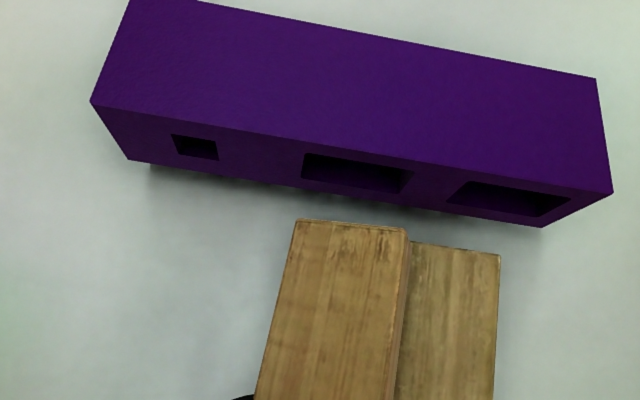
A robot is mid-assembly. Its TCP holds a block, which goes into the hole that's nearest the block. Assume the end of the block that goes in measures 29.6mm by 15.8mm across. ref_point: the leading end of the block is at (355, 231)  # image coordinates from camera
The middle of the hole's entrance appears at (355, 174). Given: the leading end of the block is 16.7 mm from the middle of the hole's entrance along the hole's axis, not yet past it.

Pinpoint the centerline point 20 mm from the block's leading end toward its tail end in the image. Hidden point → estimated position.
(341, 305)
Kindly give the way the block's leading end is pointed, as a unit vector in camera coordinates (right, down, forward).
[0.20, -0.91, 0.35]
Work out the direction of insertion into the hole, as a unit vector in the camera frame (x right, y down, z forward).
[0.12, -0.92, 0.37]
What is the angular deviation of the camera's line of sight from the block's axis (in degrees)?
73
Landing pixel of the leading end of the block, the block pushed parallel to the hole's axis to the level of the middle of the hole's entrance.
(360, 176)
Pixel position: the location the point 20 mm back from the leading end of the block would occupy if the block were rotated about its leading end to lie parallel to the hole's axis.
(347, 306)
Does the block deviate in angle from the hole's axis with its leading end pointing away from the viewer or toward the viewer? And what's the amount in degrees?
1° toward
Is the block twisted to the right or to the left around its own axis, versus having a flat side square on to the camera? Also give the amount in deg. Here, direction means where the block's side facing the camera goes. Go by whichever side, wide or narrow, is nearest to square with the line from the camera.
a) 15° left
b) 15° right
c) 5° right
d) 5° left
a
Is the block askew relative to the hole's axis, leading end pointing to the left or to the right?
right
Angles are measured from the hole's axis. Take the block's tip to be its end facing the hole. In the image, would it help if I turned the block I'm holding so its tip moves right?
No
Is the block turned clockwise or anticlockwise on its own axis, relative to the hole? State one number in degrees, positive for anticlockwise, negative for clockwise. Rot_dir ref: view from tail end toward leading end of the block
24
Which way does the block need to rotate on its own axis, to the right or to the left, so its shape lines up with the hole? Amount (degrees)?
24° right
